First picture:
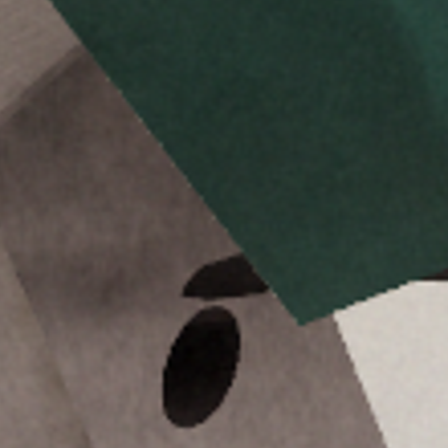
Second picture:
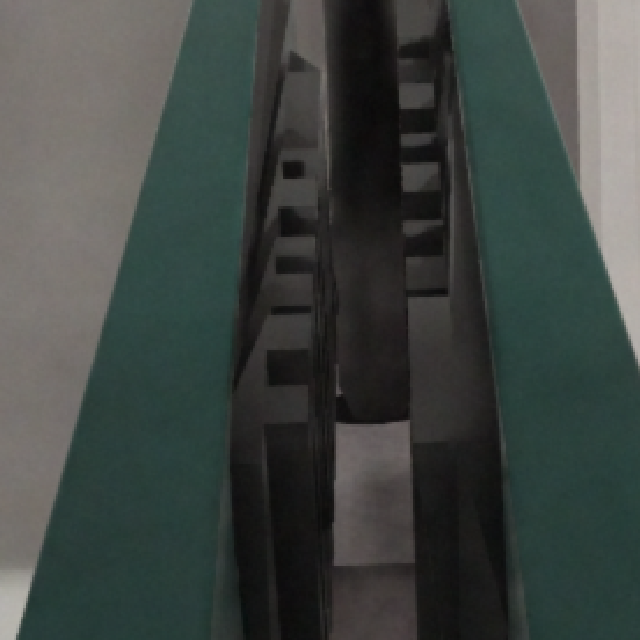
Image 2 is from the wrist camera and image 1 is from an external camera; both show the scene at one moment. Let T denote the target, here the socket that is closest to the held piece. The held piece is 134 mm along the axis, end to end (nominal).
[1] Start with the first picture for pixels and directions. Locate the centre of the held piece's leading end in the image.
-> (195, 280)

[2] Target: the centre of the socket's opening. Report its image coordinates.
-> (201, 366)

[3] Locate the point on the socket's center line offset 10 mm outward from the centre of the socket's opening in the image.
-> (330, 352)

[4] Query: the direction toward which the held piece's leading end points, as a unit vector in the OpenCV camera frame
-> [-0.91, 0.11, 0.39]

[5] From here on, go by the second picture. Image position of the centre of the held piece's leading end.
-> (379, 416)

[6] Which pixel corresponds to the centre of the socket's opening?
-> (381, 405)

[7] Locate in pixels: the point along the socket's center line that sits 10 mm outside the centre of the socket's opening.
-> (375, 288)

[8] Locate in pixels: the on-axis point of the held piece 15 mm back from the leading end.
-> (370, 233)

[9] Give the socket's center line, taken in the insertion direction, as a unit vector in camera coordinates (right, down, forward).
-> [0.04, 0.97, 0.25]

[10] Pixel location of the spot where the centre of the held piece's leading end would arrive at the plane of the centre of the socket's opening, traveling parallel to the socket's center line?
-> (380, 444)

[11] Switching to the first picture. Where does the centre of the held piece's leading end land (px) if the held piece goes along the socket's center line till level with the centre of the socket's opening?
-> (165, 283)

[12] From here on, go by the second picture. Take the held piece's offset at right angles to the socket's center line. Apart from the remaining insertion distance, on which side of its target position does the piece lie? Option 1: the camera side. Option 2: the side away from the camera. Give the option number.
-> 1

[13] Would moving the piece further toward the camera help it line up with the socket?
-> No

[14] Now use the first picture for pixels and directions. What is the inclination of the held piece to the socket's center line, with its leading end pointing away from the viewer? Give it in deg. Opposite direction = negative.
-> 1

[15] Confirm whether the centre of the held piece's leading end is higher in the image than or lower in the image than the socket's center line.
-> higher

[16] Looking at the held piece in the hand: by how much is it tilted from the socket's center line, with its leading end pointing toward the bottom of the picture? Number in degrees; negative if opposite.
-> 1
